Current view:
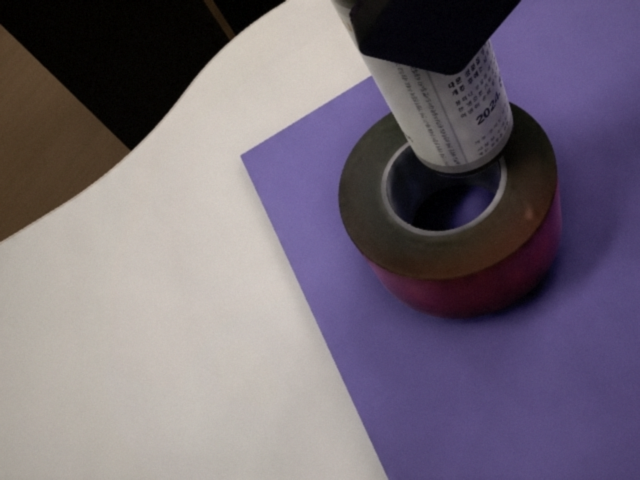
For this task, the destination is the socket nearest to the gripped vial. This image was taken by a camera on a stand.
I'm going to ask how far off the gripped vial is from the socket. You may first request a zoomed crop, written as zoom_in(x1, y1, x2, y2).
zoom_in(290, 30, 570, 310)
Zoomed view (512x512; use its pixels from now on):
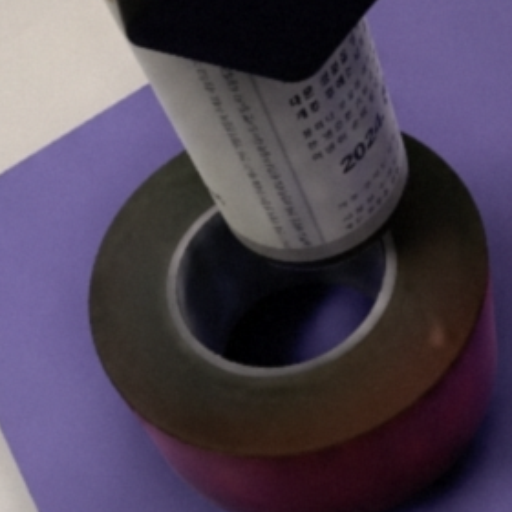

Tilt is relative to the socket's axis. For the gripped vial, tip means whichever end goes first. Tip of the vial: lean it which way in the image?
Left

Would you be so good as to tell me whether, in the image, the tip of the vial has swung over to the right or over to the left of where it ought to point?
It has swung 3° over to the right.
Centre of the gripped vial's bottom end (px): (317, 194)
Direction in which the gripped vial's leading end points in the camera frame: [0.39, 0.40, 0.83]
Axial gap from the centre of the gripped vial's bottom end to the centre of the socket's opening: 1.8 mm
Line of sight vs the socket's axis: 34 deg
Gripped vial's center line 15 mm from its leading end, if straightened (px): (295, 123)
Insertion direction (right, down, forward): [0.35, 0.44, 0.83]

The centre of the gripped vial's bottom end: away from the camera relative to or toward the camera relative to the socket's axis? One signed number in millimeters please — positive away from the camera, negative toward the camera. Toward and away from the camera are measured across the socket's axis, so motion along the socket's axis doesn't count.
8.3

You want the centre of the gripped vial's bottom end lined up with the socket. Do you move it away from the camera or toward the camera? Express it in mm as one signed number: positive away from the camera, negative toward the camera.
-8.3
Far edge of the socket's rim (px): (251, 194)
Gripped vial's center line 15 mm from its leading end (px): (290, 129)
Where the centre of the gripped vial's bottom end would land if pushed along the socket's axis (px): (320, 202)

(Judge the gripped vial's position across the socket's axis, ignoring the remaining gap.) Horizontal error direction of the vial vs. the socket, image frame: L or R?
R

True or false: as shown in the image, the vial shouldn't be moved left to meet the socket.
False
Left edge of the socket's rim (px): (179, 308)
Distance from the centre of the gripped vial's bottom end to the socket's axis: 11.6 mm
